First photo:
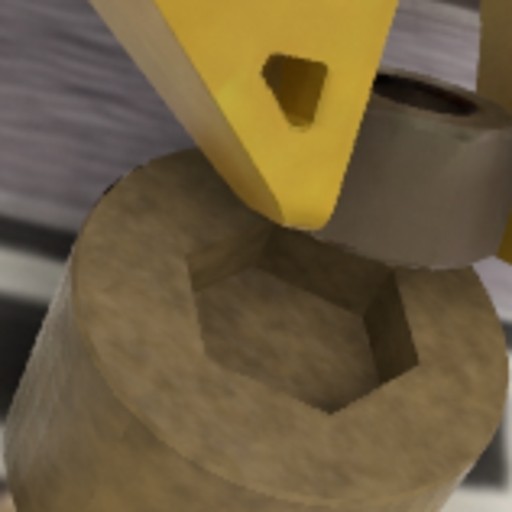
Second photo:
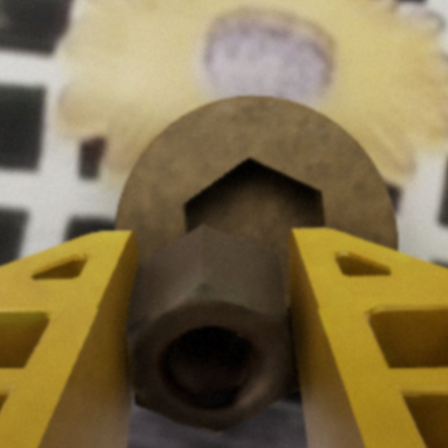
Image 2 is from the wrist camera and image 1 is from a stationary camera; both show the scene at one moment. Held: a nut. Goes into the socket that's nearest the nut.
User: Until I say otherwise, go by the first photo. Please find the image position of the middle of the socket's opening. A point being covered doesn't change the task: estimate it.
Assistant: x=304, y=310
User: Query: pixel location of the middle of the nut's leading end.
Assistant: x=382, y=231
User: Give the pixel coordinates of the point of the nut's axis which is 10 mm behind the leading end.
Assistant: x=410, y=125
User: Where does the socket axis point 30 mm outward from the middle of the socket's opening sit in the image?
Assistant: x=437, y=69
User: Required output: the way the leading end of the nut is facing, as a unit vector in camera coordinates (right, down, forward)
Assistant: [-0.29, 0.91, 0.31]
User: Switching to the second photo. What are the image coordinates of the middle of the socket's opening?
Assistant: x=255, y=239
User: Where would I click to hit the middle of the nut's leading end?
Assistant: x=210, y=291
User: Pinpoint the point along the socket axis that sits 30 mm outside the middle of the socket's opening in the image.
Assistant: x=272, y=270
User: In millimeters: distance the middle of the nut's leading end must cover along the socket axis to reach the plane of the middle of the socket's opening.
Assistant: 5.1 mm
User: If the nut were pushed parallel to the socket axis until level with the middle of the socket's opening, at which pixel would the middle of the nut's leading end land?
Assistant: x=210, y=285
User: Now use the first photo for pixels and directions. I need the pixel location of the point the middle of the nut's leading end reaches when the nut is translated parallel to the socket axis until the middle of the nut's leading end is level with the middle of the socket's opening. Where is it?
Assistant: x=362, y=266
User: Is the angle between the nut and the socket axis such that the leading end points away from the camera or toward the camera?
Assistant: toward
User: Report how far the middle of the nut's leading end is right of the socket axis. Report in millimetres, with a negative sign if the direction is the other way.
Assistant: 2.6
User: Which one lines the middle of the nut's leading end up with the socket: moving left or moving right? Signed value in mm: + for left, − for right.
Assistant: 2.6
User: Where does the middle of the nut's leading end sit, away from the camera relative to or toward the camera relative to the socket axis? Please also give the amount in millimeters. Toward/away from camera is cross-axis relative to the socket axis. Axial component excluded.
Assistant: away, 8.3 mm
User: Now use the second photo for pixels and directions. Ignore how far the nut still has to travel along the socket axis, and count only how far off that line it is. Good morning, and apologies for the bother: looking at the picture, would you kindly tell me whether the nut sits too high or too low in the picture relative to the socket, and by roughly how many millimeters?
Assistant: Too low, by 5.9 mm
